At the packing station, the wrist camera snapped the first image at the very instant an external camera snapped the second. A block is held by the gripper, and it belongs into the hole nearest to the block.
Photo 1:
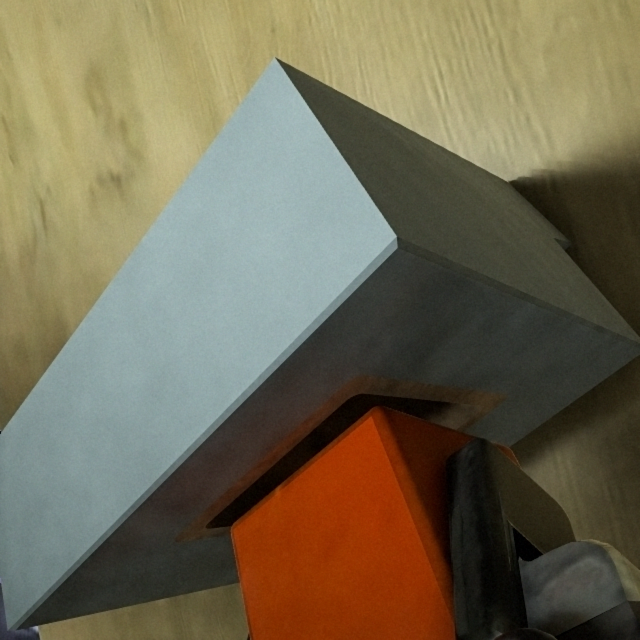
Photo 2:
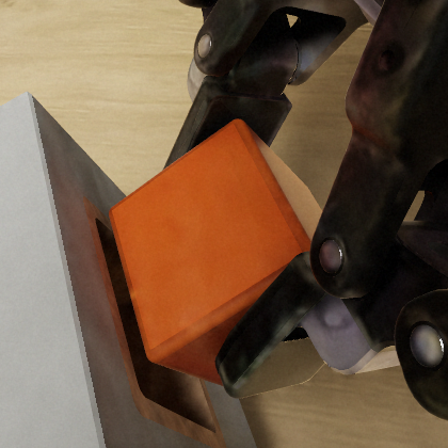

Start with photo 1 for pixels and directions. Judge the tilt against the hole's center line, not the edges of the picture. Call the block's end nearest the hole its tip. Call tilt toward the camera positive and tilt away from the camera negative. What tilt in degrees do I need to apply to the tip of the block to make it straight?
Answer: +9.0°
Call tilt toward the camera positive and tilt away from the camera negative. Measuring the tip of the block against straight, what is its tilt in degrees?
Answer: -9.0°
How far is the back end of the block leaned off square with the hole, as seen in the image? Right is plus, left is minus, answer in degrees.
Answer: -6.2°
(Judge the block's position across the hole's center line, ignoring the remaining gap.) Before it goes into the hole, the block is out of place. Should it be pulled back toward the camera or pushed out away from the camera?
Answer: Pushed out
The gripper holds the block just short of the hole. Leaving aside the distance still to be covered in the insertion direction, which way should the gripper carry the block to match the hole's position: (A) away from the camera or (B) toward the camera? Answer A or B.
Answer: A
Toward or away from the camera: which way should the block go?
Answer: Away from the camera
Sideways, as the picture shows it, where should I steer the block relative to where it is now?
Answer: Further left
